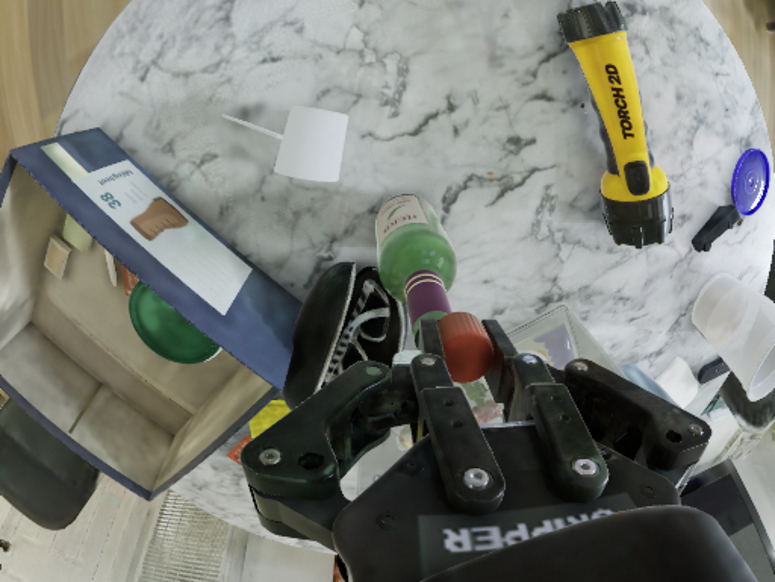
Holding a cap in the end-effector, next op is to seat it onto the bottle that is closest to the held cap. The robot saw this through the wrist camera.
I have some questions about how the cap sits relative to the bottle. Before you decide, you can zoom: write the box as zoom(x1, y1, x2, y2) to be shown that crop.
zoom(400, 280, 560, 440)
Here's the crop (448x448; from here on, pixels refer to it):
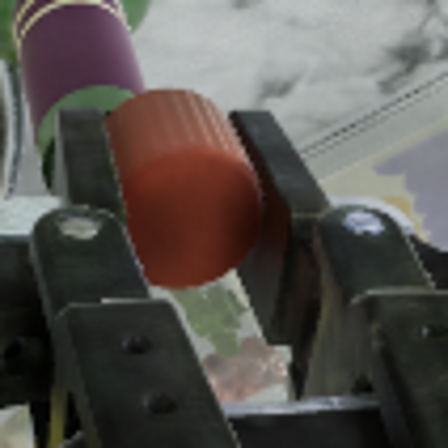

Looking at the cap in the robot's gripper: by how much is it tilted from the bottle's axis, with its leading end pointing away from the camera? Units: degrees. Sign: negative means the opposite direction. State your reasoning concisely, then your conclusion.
If it were straight, the cap would be seen about 38° from end-on
It's seen about 28° from end-on
Its rear end leans 38 - 28 = 10° closer to the camera, so its leading end points farther from the camera
So: 10

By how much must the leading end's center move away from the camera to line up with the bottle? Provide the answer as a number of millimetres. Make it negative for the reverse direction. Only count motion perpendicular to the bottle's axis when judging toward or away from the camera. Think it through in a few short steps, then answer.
Leading end at (163, 156), bottle at (103, 164)
Gap along the axis ≈ 3.2 mm
Pushed straight on, it lands at (159, 144)
Its miss has a component of 2.6 px closer to the camera
Scale that way ≈ 4.86 px/mm
Offset = 2.6 / 4.86 = 0.5 mm
So: 0.5

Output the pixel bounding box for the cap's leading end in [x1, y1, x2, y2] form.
[89, 87, 235, 220]

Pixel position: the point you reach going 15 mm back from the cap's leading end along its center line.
(179, 201)

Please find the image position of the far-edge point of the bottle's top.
(118, 210)

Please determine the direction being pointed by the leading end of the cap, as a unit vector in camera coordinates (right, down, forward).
[0.01, -0.33, 0.94]
